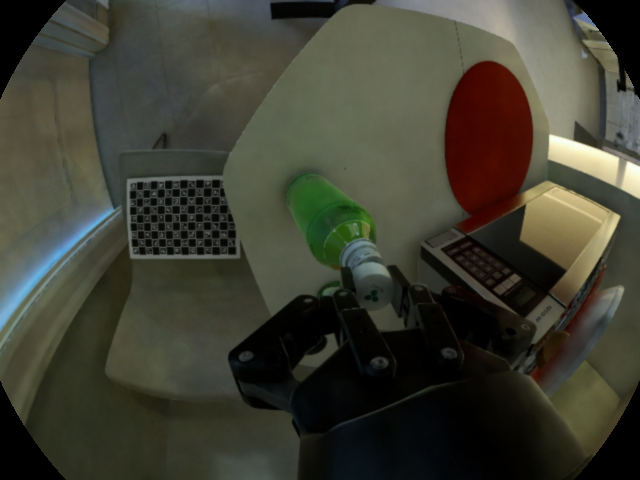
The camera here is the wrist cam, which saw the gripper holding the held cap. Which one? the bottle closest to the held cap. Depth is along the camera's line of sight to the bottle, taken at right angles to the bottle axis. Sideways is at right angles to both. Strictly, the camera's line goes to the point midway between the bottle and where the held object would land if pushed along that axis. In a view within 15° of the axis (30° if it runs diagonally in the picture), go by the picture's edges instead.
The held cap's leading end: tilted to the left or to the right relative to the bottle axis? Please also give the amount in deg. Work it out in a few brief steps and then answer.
Leading end at [369, 280]
10 mm back along its center line: [371, 288]
If it were straight, that would be at [375, 289]
The difference has a component of 2.4 px to the left
At about 1.49 px/mm, that's 2.4 / 1.49 = 1.6 mm
Its back end leans asin(1.6 / 10) = 9° that way, so its leading end points to the right
So: 9° right
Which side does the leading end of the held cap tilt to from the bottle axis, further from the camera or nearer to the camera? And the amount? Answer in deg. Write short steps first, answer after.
Leading end at [369, 280]
10 mm back along its center line: [371, 288]
If it were straight, that would be at [375, 289]
The difference has a component of 2.7 px nearer to the camera
At about 0.98 px/mm, that's 2.7 / 0.98 = 2.8 mm
Its back end leans asin(2.8 / 10) = 16° that way, so its leading end points further from the camera
So: 16° further
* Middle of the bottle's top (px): [369, 270]
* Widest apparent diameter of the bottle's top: 34 px
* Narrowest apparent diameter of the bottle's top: 24 px
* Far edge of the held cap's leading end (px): [379, 295]
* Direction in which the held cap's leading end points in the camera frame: [0.02, -0.34, 0.94]
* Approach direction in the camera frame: [-0.27, -0.44, 0.85]
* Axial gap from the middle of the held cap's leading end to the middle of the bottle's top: 9.4 mm
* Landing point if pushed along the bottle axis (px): [363, 273]
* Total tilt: 19°
